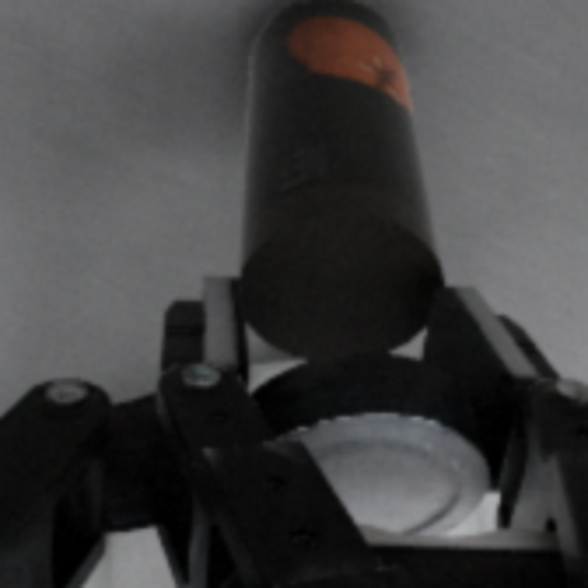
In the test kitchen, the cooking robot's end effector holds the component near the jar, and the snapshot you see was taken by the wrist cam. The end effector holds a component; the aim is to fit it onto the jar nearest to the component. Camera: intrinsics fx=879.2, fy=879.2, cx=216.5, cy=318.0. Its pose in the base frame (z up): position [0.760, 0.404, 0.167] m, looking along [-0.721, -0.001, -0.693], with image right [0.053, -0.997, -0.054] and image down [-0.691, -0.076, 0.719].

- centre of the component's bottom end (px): (350, 430)
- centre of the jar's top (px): (339, 294)
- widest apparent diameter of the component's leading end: 241 px
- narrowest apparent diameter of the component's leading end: 140 px
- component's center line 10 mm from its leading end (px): (357, 481)
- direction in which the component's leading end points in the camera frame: [-0.02, -0.73, 0.68]
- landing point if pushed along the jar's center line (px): (341, 293)
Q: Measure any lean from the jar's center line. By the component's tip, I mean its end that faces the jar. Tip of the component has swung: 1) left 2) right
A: 1
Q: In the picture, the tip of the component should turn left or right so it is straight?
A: right
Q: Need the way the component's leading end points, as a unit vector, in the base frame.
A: [0.01, 0.08, -1.00]
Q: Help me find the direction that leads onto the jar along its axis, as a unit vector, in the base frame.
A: [0.00, 0.00, -1.00]
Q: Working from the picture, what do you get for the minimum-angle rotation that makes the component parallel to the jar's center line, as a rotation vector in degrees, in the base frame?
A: [-4, 1, 0]
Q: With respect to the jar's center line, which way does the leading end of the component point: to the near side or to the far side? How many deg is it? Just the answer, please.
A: near side, 1 degree
